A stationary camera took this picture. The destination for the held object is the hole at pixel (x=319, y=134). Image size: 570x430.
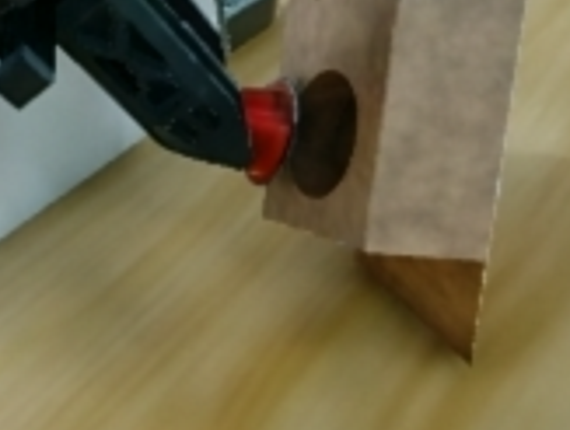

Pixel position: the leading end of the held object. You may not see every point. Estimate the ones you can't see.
[271, 132]
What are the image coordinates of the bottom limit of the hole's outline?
[310, 198]
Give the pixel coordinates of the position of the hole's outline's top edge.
[329, 69]
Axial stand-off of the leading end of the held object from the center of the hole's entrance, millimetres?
3.7 mm
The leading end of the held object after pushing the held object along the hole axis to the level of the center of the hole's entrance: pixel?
[282, 133]
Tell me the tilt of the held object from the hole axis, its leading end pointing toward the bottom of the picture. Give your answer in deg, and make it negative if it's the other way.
6
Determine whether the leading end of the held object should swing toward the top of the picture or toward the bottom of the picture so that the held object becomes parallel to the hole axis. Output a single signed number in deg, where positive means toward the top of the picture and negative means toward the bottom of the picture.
6
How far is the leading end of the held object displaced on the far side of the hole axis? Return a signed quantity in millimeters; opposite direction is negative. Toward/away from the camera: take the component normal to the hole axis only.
24.5
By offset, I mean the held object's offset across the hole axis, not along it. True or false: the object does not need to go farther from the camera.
True
